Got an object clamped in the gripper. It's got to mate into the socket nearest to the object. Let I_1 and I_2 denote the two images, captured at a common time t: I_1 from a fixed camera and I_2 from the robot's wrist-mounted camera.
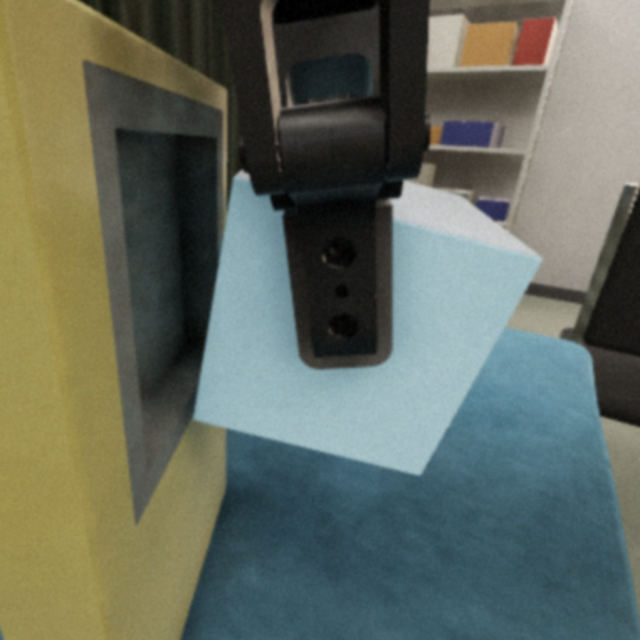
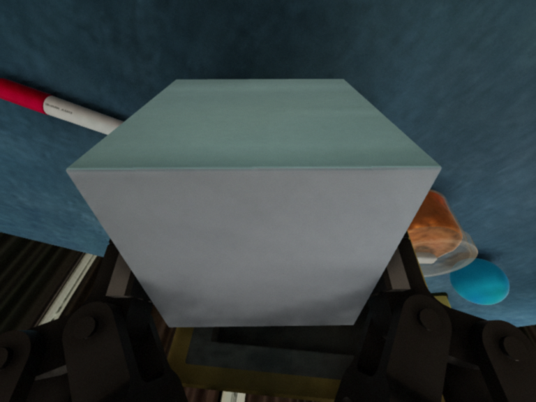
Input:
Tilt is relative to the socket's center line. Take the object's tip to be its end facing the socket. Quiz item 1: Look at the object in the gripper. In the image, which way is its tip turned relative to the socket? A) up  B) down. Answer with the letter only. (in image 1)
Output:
A
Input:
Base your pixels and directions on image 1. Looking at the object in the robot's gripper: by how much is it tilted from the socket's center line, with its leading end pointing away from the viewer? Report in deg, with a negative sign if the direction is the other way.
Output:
-4
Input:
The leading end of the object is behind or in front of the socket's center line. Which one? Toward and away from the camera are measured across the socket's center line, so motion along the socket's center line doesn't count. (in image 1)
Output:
Behind
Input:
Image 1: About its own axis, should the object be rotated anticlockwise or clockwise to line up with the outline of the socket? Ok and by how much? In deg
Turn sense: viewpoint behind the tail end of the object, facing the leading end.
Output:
Clockwise, 5°
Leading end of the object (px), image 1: [235, 270]
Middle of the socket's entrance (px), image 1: [187, 281]
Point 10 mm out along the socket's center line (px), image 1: [222, 284]
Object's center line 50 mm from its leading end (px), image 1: [385, 308]
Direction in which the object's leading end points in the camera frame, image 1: [-0.97, -0.25, -0.03]
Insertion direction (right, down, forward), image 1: [-0.99, -0.09, 0.06]
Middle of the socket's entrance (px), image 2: [298, 265]
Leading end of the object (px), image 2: [262, 252]
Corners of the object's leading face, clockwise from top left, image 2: [204, 206], [320, 205], [354, 325], [168, 328]
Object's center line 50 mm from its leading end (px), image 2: [260, 163]
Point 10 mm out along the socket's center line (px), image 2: [301, 257]
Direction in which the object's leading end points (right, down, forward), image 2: [0.00, 0.77, 0.64]
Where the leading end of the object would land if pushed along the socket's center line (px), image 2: [262, 261]
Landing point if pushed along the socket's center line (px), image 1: [204, 267]
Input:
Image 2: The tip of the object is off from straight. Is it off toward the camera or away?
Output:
toward
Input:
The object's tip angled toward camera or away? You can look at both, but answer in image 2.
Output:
toward
